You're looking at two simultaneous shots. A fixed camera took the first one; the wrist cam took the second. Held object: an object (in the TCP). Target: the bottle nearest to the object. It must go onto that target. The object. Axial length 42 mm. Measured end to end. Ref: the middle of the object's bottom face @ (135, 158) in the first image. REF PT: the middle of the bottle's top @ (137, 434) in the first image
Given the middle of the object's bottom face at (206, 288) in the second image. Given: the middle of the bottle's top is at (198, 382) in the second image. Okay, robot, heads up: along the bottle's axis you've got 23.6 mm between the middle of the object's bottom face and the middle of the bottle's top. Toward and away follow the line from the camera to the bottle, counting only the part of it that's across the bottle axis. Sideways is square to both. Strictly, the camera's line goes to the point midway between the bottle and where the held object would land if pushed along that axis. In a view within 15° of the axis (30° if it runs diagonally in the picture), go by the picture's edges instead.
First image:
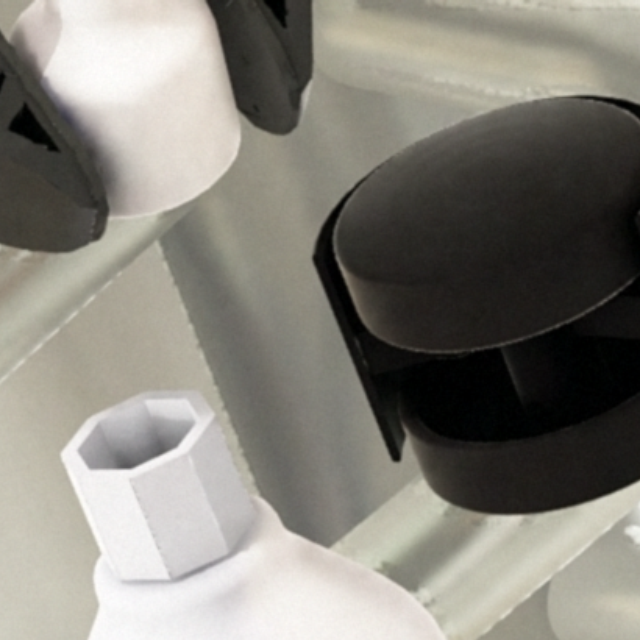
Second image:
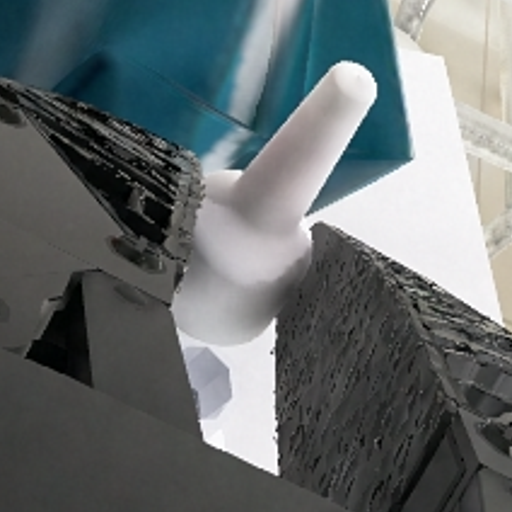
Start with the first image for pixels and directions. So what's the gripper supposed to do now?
Tilt the object's rear end 8 degrees left and 10 degrees farther from the camera, pivoting on its leading end. Move the object 9 mm left and 4 mm closer to the camera. Then push it straight on.
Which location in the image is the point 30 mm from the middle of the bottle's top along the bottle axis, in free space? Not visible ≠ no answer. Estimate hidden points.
(21, 157)
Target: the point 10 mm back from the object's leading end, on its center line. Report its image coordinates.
(115, 68)
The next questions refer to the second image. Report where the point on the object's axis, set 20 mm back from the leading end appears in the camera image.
(272, 195)
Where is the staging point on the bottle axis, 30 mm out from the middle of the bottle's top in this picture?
(292, 304)
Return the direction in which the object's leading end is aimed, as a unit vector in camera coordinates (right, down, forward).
[-0.44, 0.71, 0.54]
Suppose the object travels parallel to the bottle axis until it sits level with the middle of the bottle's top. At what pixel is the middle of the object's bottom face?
(139, 351)
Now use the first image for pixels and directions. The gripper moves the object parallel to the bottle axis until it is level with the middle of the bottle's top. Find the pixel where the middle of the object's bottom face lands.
(223, 375)
